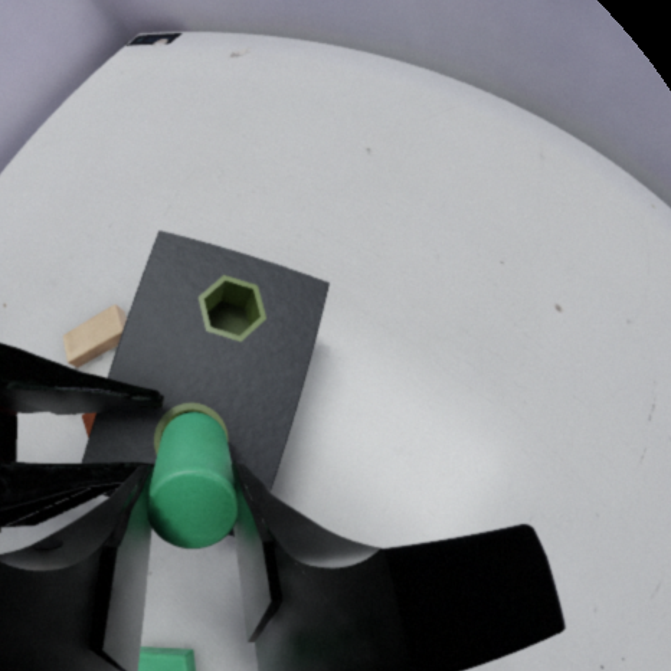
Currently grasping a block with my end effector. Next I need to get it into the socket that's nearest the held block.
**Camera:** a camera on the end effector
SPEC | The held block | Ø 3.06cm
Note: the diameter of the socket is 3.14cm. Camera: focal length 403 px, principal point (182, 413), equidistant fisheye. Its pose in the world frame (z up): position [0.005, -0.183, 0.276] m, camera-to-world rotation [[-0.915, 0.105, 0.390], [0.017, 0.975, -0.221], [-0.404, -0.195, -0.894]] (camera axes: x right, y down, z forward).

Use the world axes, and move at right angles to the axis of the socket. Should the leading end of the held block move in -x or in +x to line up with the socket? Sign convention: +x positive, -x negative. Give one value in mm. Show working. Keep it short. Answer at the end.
Move right ≈ -1.5 mm, along [-0.93, 0.02, -0.38]
Move down in the image ≈ -0.3 mm, along [0.10, 0.98, -0.18]
x: -1.5 × -0.93 + -0.3 × 0.1 = 1.4 mm
So: 1.4

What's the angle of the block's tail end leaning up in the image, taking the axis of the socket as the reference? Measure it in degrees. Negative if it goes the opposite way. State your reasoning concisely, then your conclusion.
Leading end at (193, 443)
50 mm back along its center line: (193, 494)
If it were straight, that would be at (193, 451)
The difference has a component of 44.4 px down in the image
At about 2.92 px/mm, that's 44.4 / 2.92 = 15.2 mm
Its tail end leans asin(15.2 / 50) = 18° that way, so its leading end points up in the image
So: -18

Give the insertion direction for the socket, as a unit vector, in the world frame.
[0.36, -0.20, -0.91]

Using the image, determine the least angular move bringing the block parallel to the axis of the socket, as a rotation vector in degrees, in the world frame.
[16, -1, 7]

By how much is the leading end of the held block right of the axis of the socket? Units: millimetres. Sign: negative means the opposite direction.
1.5

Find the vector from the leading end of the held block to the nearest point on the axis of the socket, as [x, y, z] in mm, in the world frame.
[1.4, -0.3, 0.6]
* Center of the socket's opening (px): (191, 440)
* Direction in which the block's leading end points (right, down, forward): [0.03, -0.29, 0.96]

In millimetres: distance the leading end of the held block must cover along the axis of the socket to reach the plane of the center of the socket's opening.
Unclear from nearly end-on: about 9 to 31 mm. A look from the side would help.
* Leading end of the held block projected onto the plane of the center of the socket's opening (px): (194, 441)
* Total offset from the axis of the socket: 1.5 mm
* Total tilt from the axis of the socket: 18 degrees
